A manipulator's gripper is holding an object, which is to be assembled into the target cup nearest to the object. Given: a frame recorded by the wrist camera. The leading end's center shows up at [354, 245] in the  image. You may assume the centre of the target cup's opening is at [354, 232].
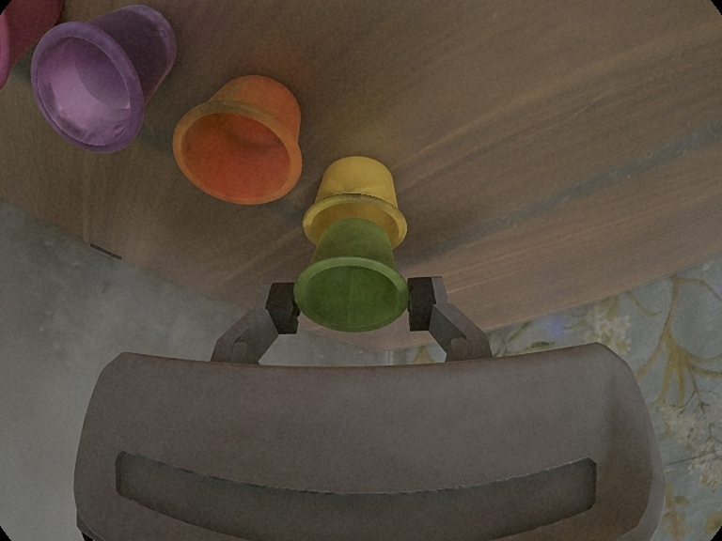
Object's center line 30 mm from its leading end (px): [352, 288]
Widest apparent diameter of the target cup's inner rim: 88 px
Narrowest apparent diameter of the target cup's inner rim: 51 px
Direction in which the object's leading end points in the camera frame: [0.02, -0.70, 0.72]
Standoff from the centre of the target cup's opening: 8.5 mm
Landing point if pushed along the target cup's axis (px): [355, 231]
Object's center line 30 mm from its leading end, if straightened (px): [351, 299]
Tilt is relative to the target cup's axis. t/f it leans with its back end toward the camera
true
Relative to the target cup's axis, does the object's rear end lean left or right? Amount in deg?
0 degrees
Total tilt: 18 degrees
